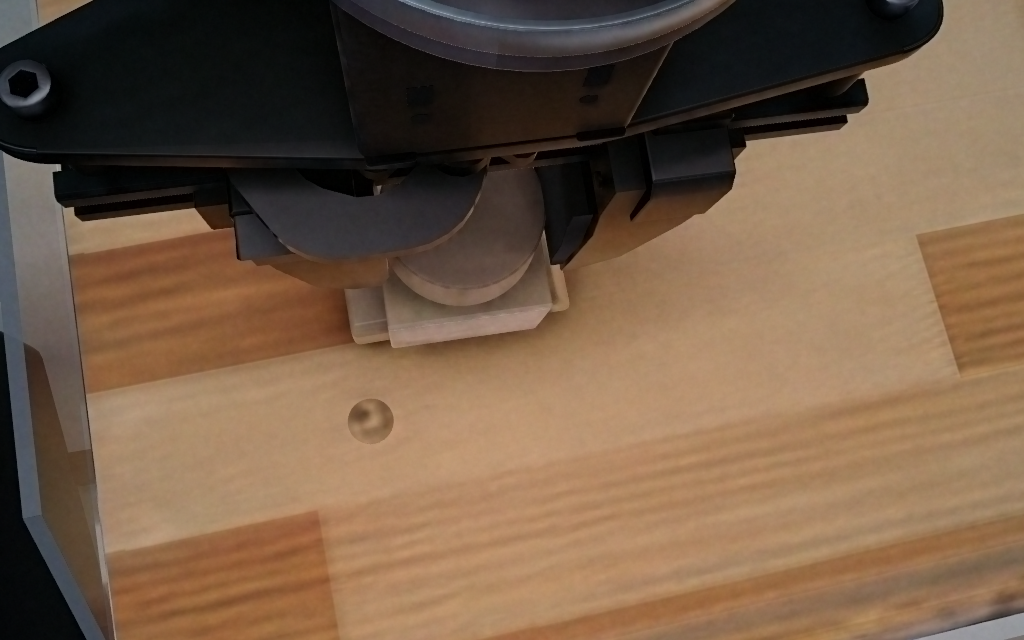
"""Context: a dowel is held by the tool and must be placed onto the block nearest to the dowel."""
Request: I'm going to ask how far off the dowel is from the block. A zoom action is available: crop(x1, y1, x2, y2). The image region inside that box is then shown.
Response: crop(220, 120, 580, 480)
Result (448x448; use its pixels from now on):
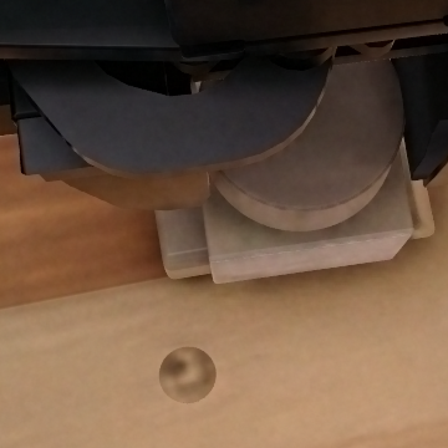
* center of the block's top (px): (297, 148)
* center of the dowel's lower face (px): (298, 137)
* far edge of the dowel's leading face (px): (305, 45)
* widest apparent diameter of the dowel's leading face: 193 px
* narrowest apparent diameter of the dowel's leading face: 186 px
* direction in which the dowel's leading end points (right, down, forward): [-0.09, 0.17, 0.98]
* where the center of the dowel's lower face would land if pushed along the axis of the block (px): (297, 144)
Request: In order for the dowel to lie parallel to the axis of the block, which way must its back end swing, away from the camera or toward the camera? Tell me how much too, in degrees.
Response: away, 3 degrees
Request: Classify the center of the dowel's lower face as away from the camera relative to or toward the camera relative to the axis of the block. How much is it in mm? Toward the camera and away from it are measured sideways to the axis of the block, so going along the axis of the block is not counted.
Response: away, 0.6 mm
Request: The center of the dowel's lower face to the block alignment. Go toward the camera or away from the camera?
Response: toward
